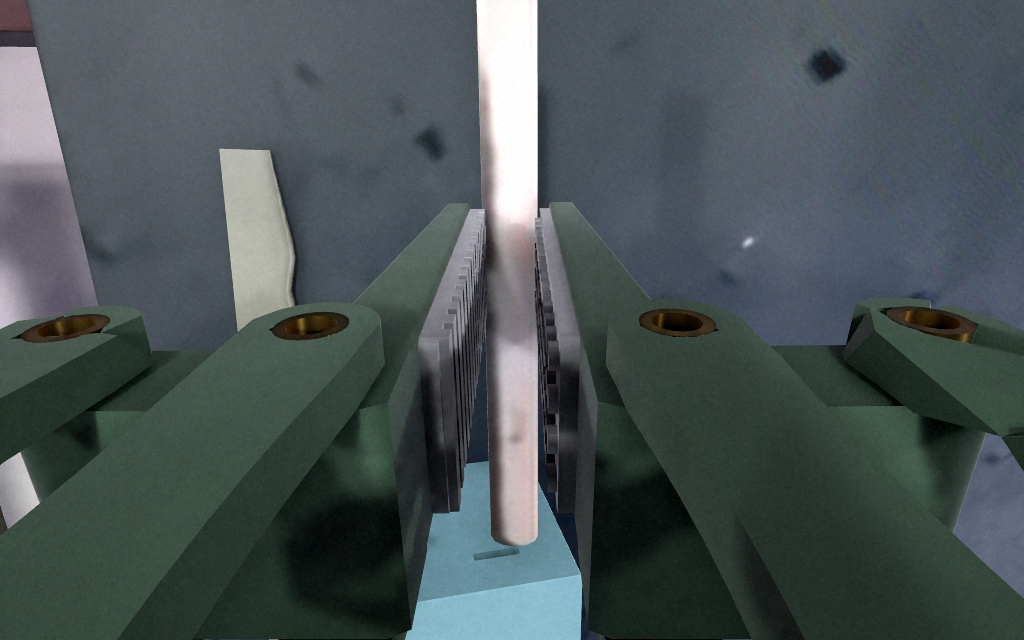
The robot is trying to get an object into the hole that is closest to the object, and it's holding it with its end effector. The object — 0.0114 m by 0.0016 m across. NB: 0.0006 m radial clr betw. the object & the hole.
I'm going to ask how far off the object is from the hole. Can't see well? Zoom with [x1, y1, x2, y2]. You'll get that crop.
[370, 340, 670, 640]
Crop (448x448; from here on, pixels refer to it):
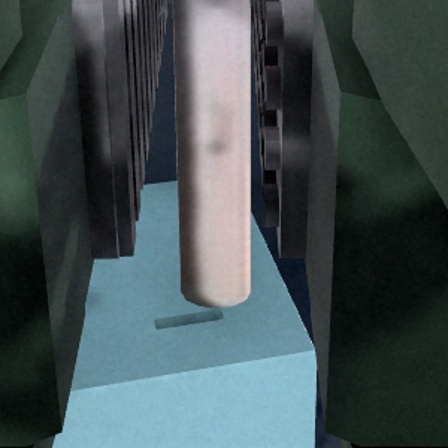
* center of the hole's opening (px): [188, 319]
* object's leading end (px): [215, 306]
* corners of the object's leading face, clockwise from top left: [186, 302], [245, 303], [245, 309], [186, 309]
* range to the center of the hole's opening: 17.2 cm
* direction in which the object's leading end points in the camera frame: [0.01, 0.96, 0.28]
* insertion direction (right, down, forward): [0.01, 0.95, 0.30]

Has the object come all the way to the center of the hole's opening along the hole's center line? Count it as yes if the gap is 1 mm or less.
no
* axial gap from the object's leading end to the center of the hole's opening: 12.9 mm
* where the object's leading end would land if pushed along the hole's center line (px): [216, 371]
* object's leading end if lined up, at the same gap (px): [187, 258]

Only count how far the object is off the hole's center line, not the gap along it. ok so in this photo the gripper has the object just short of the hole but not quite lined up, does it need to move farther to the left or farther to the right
farther to the left

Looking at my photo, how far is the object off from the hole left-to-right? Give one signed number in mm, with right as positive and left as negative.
+4.7 mm

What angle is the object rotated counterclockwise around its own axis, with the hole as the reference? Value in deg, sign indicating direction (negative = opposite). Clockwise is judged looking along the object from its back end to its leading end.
-14.0

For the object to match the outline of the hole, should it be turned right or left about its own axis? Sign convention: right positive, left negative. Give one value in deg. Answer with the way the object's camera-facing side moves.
14.0

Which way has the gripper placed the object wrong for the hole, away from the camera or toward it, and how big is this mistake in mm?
Toward the camera, 13.1 mm.
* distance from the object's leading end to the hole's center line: 13.9 mm
